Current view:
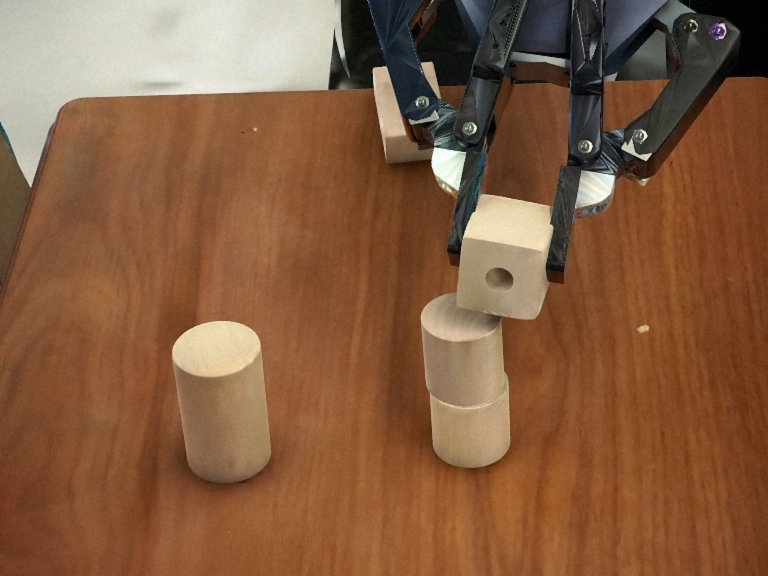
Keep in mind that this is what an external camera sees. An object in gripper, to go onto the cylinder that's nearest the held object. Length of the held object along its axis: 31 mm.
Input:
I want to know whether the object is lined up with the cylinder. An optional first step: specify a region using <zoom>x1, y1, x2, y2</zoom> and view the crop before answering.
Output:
<zoom>330, 180, 620, 470</zoom>
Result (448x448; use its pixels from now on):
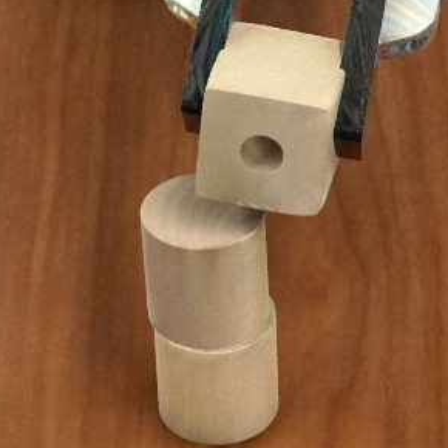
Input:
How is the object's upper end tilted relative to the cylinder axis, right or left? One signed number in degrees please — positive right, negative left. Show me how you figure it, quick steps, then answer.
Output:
Bottom at [268, 174]
30 mm back along its center line: [280, 66]
If it were straight, that would be at [265, 67]
The difference has a component of 14.9 px right
At about 4.49 px/mm, that's 14.9 / 4.49 = 3.3 mm
Its upper end leans asin(3.3 / 30) = 6° that way, so its bottom points left
Answer: 6
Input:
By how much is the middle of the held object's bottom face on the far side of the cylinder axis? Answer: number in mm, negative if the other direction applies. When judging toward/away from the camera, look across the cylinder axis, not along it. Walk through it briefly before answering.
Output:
Bottom at [268, 174], cylinder at [202, 210]
Gap along the axis ≈ 7.7 mm
Pushed straight on, it lands at [269, 201]
Its miss has a component of 6.2 px farther from the camera
Scale that way ≈ 2.68 px/mm
Offset = 6.2 / 2.68 = 2.3 mm
Answer: 2.3
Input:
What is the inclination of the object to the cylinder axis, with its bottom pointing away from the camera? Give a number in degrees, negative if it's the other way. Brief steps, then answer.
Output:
Bottom at [268, 174]
30 mm back along its center line: [280, 66]
If it were straight, that would be at [265, 67]
The difference has a component of 1.8 px farther from the camera
At about 2.61 px/mm, that's 1.8 / 2.61 = 0.7 mm
Its upper end leans asin(0.7 / 30) = 1° that way, so its bottom points closer to the camera
Answer: -1
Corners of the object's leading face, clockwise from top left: [220, 128], [342, 151], [318, 222], [193, 198]
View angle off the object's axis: 54 deg
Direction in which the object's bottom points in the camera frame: [-0.05, 0.81, 0.59]
